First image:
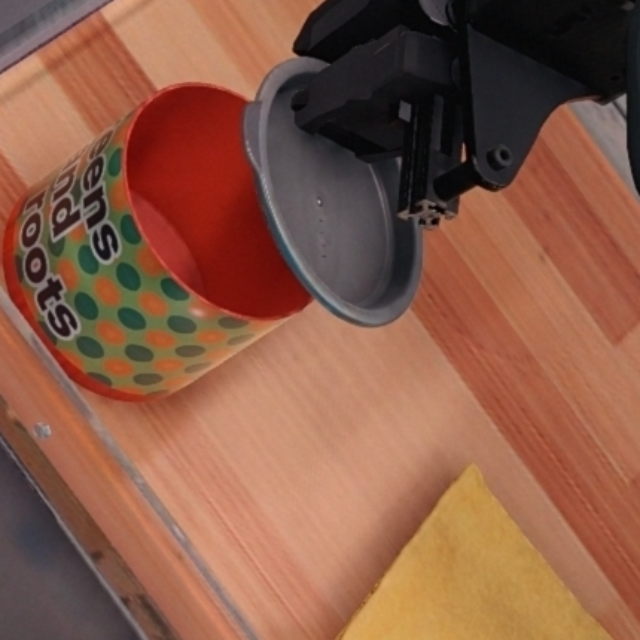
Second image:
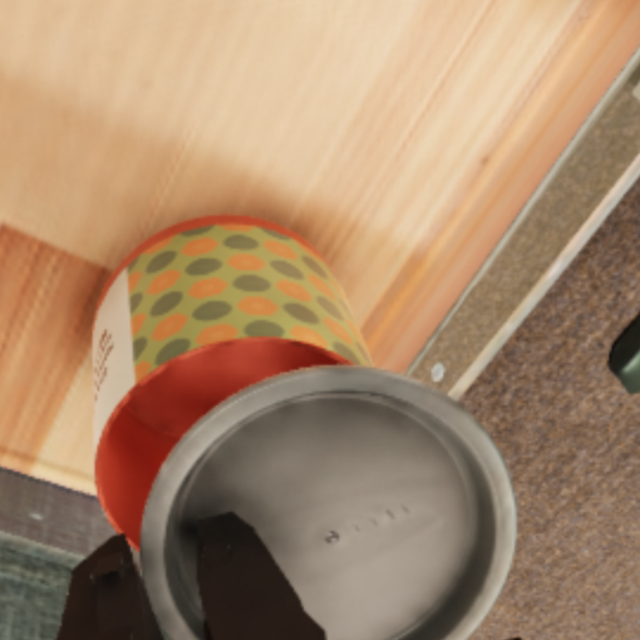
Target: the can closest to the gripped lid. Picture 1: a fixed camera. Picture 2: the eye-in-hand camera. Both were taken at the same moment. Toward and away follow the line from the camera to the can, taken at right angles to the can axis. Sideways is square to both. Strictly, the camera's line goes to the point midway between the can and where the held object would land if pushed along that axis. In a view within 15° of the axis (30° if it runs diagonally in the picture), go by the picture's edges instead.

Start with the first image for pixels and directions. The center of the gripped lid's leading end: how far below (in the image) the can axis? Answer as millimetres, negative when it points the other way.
12
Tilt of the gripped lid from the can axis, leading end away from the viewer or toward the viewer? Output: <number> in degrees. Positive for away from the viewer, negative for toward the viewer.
-11
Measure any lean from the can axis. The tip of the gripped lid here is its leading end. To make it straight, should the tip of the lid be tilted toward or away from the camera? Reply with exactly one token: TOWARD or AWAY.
AWAY
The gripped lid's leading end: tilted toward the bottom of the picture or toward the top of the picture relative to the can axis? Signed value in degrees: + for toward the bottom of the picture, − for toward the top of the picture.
-12
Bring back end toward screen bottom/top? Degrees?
Toward screen top, 12°
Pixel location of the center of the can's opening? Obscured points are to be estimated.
(230, 199)
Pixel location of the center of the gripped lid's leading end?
(319, 198)
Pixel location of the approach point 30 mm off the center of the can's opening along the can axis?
(305, 147)
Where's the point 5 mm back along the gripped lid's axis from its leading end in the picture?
(336, 192)
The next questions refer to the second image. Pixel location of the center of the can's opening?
(248, 473)
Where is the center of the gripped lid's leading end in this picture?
(325, 536)
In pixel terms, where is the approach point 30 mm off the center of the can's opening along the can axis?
(269, 575)
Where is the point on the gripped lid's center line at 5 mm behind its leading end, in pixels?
(329, 549)
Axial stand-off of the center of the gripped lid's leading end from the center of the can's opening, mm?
29 mm
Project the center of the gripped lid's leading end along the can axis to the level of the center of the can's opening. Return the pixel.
(298, 440)
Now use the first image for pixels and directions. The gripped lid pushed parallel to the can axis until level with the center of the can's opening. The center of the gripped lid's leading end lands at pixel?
(246, 248)
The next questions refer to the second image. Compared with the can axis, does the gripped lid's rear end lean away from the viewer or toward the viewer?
toward
